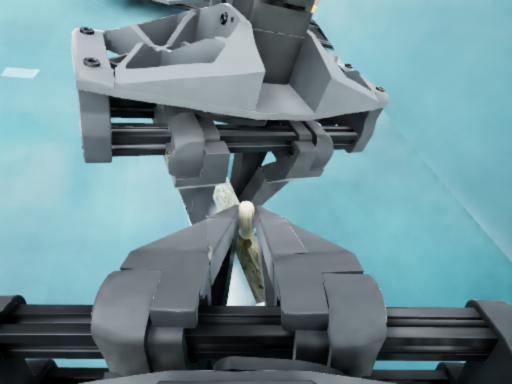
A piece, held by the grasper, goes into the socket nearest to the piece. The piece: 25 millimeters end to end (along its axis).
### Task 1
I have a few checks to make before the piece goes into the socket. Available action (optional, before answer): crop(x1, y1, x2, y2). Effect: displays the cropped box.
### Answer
crop(190, 180, 290, 280)
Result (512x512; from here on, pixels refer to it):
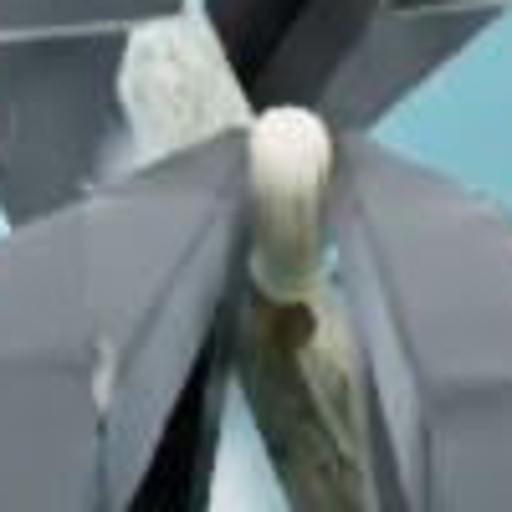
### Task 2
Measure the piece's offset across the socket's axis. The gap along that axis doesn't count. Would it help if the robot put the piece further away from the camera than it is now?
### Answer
No
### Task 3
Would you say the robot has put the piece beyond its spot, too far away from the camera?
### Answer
Yes
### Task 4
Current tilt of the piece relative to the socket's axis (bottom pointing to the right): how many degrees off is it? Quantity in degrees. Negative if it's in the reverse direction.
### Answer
14
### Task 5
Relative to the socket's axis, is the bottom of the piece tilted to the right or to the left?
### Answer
right
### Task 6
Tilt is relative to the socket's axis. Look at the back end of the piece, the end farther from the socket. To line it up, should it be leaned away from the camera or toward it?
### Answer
Away
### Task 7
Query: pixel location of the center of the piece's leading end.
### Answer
x=290, y=282
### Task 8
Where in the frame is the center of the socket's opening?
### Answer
x=283, y=320
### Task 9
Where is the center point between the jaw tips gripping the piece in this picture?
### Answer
x=294, y=141
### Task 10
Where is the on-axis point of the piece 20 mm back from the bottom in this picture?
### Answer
x=289, y=159
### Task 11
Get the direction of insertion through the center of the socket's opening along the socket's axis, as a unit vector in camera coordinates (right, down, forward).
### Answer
[-0.29, 0.70, 0.66]
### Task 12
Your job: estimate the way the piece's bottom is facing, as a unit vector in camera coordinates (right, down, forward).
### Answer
[-0.02, 0.70, 0.71]
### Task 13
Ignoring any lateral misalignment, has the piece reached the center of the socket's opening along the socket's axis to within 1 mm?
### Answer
no
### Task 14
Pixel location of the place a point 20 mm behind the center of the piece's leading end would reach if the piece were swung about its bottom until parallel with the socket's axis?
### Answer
x=344, y=160
